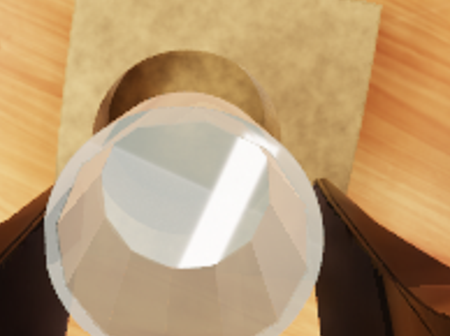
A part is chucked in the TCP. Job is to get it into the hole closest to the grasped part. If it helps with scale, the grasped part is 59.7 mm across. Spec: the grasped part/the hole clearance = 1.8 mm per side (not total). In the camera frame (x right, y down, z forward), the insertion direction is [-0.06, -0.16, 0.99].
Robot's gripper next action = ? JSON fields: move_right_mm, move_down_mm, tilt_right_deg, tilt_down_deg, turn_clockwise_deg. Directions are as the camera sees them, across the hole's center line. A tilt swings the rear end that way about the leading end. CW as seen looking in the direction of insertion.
{"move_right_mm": 0.4, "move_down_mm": -11.4, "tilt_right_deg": 1, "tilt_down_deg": 4, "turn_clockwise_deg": 0}
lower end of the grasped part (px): [186, 183]
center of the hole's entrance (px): [186, 145]
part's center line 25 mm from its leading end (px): [185, 201]
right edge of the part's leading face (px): [276, 181]
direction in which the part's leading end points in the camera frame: [-0.04, -0.09, 1.00]
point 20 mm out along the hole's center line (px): [186, 160]

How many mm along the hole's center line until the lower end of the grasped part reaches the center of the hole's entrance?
Can't tell exactly from nearly end-on: about 1 to 20 mm. A look from the side would settle it.
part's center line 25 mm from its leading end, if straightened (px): [186, 208]
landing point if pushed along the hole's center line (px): [185, 178]
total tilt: 4.4 deg
